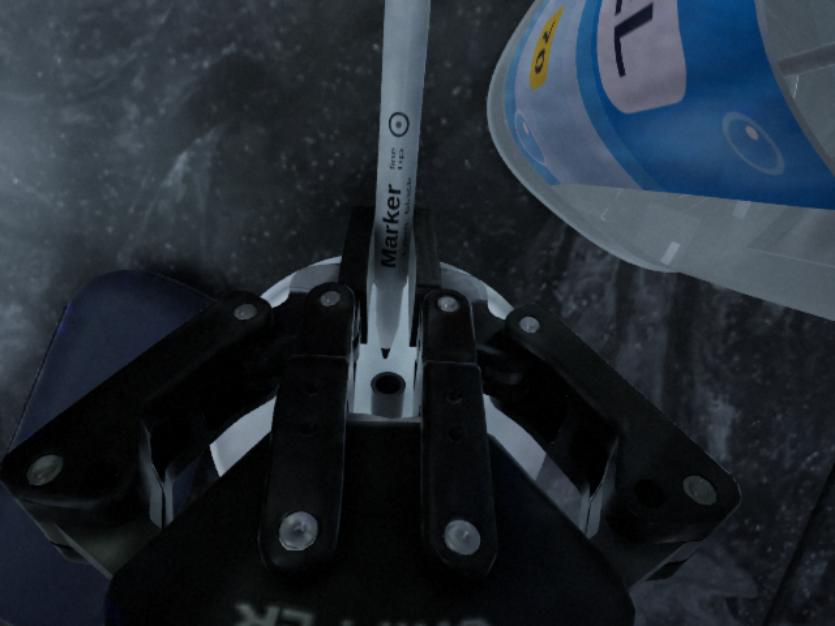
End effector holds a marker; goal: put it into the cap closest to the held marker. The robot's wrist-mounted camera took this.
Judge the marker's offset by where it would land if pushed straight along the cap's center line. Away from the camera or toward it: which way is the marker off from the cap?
away
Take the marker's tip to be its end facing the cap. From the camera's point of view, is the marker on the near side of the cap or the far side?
The far side.
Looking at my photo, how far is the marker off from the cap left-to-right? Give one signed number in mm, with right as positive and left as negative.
-1.6 mm
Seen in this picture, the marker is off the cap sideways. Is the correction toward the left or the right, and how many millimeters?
Toward the right, 1.6 mm
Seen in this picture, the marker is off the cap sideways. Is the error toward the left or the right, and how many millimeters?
Toward the left, 1.6 mm
